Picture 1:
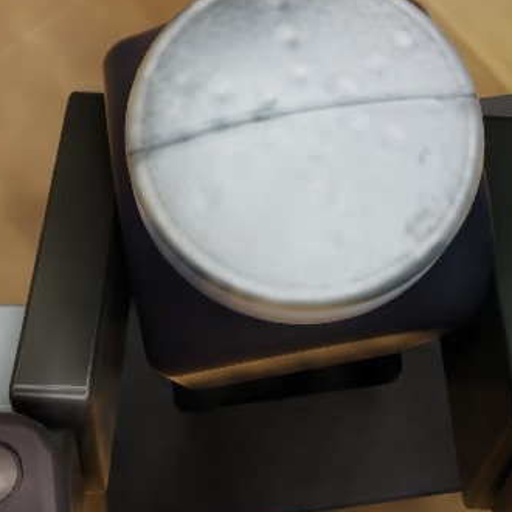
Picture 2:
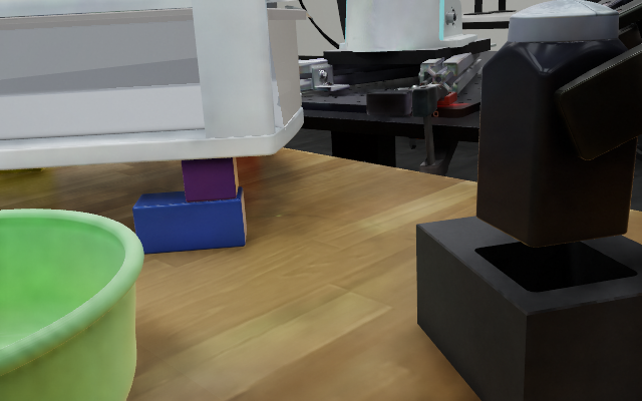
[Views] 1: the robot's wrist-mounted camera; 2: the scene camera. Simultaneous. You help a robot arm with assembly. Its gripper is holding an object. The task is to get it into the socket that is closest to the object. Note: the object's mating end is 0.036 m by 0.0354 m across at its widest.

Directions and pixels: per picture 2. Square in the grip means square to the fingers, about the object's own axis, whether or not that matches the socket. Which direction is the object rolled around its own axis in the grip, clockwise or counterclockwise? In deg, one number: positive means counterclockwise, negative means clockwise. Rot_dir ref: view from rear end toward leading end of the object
13

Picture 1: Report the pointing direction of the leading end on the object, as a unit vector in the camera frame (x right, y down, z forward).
[-0.02, 0.27, 0.96]

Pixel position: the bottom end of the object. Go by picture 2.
(547, 225)

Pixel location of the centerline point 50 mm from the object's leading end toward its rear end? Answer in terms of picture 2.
(556, 71)

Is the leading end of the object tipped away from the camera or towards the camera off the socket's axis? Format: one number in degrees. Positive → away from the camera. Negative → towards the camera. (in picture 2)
-1

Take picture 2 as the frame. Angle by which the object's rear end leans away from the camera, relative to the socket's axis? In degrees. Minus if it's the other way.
1

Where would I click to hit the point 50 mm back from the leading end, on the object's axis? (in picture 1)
(304, 176)

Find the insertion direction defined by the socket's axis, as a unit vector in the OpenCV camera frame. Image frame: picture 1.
[0.00, 0.29, 0.96]

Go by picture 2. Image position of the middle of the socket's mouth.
(551, 260)

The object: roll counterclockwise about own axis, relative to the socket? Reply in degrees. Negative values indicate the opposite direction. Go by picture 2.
3

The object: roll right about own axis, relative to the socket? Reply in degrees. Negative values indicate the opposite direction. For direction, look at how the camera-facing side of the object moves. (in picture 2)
3

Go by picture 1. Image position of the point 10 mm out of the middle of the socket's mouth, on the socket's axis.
(271, 269)

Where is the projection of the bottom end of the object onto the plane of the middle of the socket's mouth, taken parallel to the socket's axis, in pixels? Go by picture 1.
(272, 270)

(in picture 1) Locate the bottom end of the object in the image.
(275, 256)

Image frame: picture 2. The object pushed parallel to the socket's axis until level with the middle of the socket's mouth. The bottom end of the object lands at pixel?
(545, 260)

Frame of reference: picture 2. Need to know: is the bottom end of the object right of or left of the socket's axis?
left

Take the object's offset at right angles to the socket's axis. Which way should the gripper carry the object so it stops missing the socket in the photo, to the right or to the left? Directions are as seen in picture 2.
It should carry it to the right.

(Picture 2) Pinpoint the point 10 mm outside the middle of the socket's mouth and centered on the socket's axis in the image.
(552, 232)

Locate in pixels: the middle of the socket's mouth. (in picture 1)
(269, 279)

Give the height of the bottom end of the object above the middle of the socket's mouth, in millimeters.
13 mm
